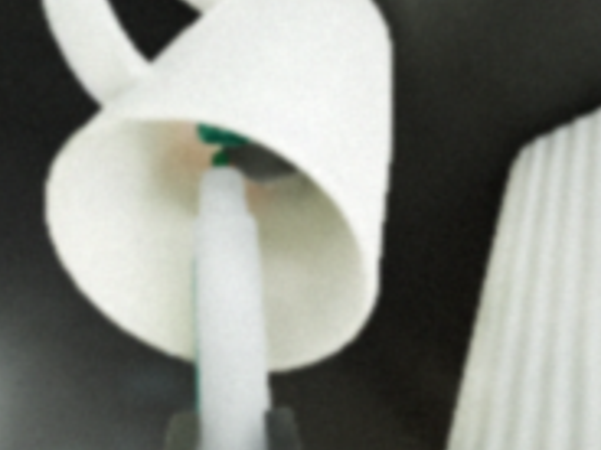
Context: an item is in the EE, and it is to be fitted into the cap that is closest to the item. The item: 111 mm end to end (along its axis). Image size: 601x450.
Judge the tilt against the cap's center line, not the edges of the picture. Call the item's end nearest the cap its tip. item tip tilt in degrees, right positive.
-4.5
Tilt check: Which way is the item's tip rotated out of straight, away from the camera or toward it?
The tip is rotated 15.2° away from the camera.
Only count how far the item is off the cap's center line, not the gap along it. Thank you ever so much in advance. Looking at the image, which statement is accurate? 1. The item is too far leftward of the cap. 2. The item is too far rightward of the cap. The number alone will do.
1
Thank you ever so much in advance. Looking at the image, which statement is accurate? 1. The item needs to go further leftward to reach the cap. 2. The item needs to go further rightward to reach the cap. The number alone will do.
2
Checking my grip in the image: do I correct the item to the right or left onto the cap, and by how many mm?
Right, 1.8 mm
